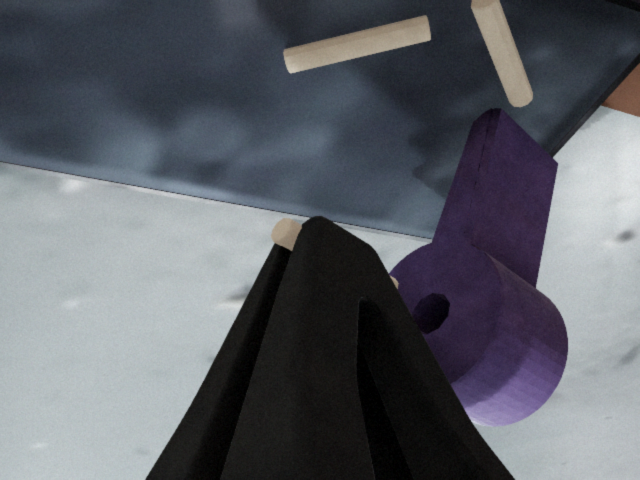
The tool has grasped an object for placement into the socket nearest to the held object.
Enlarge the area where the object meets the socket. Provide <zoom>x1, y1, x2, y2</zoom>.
<zoom>190, 100, 510, 420</zoom>
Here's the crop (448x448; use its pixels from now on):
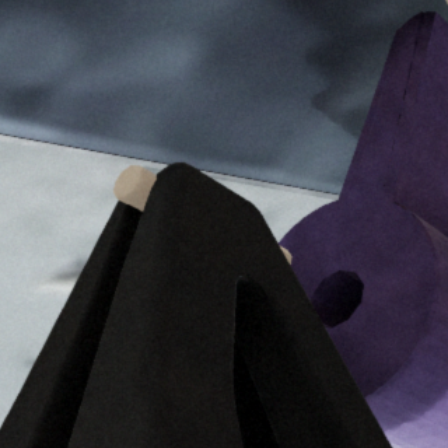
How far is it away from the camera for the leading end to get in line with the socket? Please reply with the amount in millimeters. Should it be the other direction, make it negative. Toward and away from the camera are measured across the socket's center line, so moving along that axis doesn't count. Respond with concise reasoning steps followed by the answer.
Leading end at [278, 265], socket at [335, 298]
Gap along the axis ≈ 16.8 mm
Pushed straight in, it lands at [355, 309]
Its miss has a component of 22.1 px nearer to the camera
Scale that way ≈ 5.68 px/mm
Offset = 22.1 / 5.68 = 3.9 mm
Final answer: 3.9
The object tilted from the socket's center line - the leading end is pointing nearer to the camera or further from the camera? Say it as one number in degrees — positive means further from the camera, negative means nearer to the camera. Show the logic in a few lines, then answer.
Leading end at [278, 265]
20 mm back along its center line: [166, 203]
If it were straight, that would be at [168, 202]
The difference has a component of 1.2 px further from the camera
At about 5.5 px/mm, that's 1.2 / 5.5 = 0.2 mm
Its tail end leans asin(0.2 / 20) = 1° that way, so its leading end points nearer to the camera
Final answer: -1
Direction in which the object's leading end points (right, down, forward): [0.68, 0.39, 0.62]
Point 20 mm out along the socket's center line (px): [242, 245]
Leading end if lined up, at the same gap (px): [259, 255]
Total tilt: 1°
